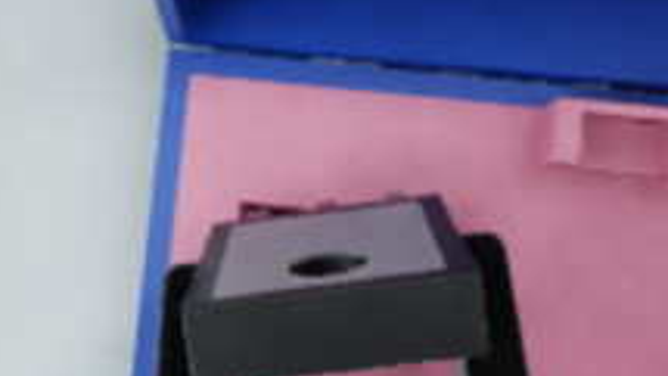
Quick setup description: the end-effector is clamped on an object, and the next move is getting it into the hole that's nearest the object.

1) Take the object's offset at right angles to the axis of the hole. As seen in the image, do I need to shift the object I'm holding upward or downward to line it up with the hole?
downward

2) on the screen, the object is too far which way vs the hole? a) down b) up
b

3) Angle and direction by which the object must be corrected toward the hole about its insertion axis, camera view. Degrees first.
14° clockwise

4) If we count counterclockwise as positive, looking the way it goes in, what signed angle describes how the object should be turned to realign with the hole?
-14°

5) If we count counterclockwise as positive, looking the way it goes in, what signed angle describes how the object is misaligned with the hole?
14°

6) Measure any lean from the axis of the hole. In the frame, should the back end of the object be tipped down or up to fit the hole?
up

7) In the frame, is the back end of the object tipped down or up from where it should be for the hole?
down

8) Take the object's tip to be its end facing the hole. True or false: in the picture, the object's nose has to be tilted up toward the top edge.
False

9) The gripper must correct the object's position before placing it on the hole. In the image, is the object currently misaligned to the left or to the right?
To the right

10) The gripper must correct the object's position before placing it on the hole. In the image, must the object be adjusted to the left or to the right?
To the left

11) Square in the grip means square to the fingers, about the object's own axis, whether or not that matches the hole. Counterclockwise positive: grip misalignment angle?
+2°

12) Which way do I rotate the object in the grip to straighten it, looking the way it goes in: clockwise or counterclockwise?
clockwise
